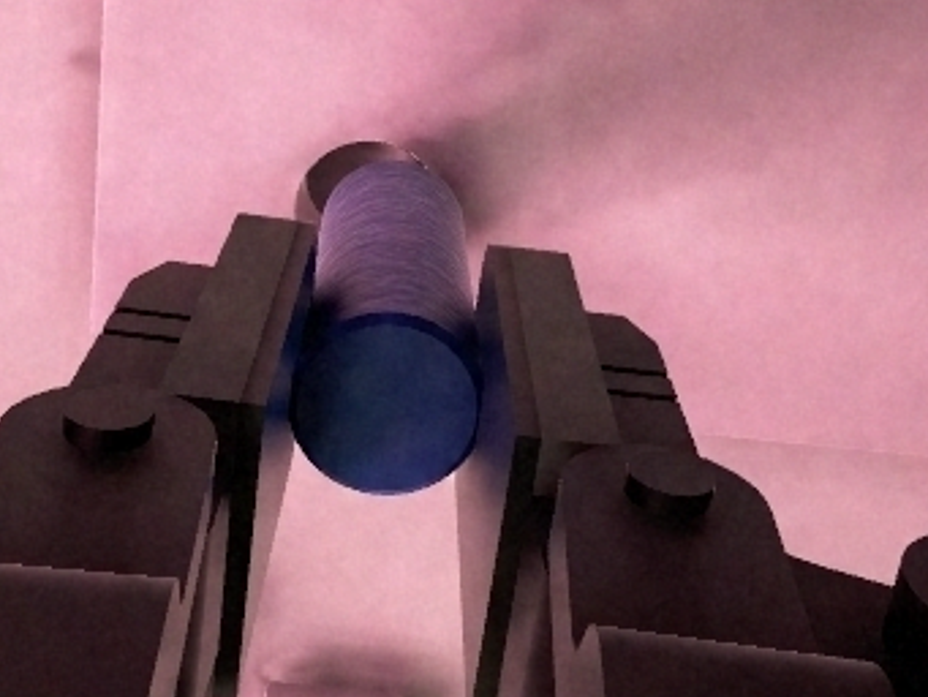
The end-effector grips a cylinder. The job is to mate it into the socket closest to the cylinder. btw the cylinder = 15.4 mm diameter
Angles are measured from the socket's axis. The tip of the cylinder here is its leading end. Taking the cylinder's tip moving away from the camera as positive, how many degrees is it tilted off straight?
2.1°

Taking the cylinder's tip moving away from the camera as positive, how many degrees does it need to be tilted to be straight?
-2.1°

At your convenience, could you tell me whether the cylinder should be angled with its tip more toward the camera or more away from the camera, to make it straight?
Toward

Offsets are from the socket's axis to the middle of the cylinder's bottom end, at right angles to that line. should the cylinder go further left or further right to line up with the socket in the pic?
further left

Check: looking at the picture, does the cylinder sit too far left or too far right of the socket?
Too far right

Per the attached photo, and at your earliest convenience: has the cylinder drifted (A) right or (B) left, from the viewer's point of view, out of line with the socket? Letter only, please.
A
